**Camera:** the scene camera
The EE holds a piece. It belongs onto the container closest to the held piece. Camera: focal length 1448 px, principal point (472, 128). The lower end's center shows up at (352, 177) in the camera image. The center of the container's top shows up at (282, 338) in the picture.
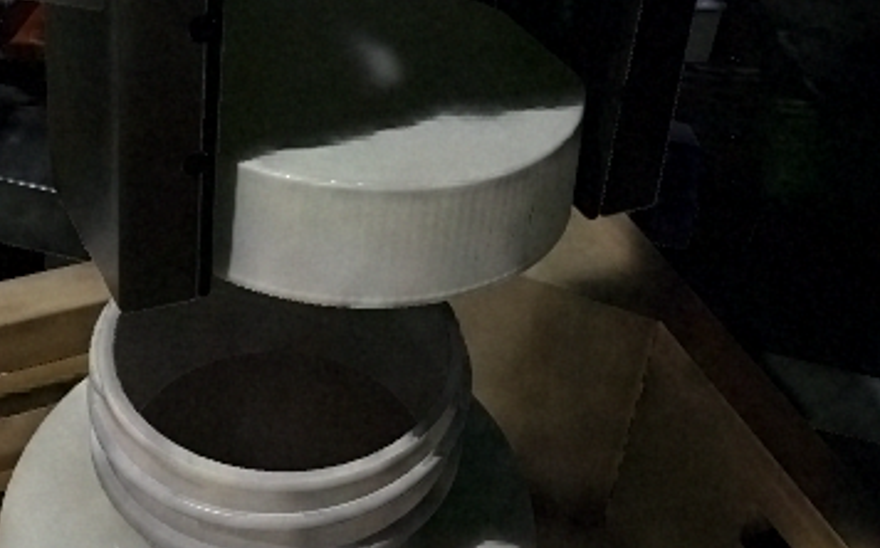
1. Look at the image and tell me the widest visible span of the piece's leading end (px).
444 px
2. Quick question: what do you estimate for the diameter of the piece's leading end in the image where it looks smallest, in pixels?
234 px
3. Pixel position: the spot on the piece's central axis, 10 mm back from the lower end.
(361, 79)
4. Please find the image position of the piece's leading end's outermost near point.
(347, 309)
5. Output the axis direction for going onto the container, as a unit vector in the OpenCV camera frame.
[-0.12, 0.80, 0.59]
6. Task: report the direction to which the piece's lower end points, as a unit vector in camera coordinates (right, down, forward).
[-0.11, 0.87, 0.49]
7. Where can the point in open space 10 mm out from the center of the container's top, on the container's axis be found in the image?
(286, 261)
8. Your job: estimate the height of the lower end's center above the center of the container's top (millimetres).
17.6 mm
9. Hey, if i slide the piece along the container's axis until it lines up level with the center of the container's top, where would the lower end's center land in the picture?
(339, 316)
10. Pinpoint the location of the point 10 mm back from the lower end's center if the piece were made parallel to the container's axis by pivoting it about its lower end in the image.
(361, 87)
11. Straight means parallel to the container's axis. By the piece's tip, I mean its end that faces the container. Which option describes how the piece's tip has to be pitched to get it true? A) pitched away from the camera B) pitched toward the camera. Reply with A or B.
A
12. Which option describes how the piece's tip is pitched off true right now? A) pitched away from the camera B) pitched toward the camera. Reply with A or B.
B
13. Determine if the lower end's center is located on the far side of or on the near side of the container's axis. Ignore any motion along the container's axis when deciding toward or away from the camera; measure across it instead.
far side
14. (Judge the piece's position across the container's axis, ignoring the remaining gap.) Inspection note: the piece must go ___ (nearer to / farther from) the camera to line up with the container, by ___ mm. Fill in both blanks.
Nearer to, 3.5 mm
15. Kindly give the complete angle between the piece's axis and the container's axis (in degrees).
7°
